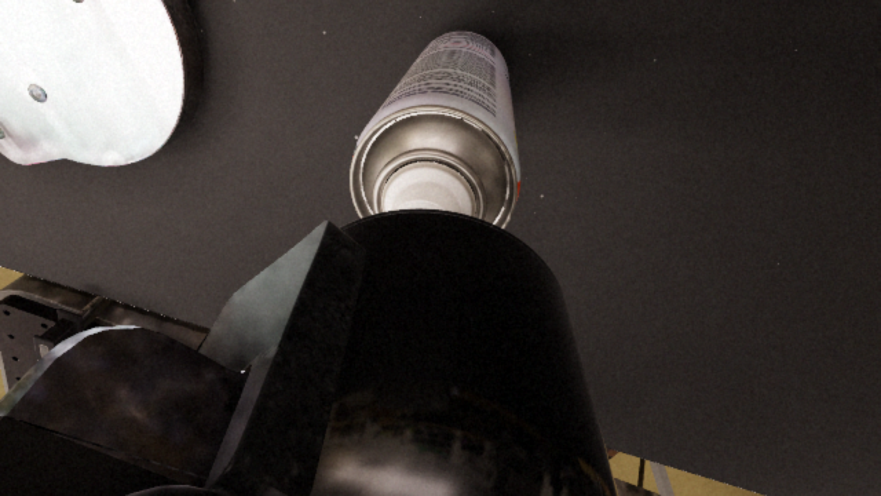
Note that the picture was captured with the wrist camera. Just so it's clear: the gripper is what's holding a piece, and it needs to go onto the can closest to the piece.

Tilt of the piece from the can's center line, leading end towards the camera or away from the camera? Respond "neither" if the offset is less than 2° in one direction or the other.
neither
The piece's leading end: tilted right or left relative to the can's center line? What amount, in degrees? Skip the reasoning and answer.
Left, 3°
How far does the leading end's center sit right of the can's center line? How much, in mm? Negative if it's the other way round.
+5.5
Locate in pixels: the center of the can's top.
(421, 231)
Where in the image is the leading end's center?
(425, 332)
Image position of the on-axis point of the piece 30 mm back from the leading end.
(409, 488)
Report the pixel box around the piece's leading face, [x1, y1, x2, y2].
[285, 207, 567, 422]
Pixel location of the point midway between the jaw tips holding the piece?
(427, 369)
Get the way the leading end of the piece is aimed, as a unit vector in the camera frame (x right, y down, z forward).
[0.04, -0.54, 0.84]
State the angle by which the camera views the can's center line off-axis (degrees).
32°
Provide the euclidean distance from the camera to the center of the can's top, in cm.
11.5 cm
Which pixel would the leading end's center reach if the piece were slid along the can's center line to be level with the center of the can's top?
(443, 236)
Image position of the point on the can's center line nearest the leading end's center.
(396, 326)
